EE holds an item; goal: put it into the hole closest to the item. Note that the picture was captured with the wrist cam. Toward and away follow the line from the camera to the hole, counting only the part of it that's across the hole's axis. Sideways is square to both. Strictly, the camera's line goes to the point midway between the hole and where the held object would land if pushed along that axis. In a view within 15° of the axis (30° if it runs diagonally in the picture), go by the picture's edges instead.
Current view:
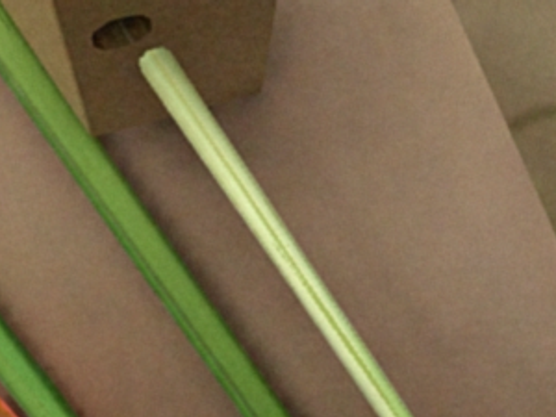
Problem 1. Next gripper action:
Tilt the item's tail end 3.9° left and 13.7° farther from the camera, pivoting on its leading end. Shift the item 2 mm left. Then push it straight in.
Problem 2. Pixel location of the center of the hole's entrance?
[122, 32]
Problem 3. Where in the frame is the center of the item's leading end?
[150, 53]
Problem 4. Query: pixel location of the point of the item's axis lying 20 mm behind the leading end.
[252, 203]
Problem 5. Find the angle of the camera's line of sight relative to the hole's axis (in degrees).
70.9
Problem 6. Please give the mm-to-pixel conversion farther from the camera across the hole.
3.8
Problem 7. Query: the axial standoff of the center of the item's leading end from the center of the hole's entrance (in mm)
3
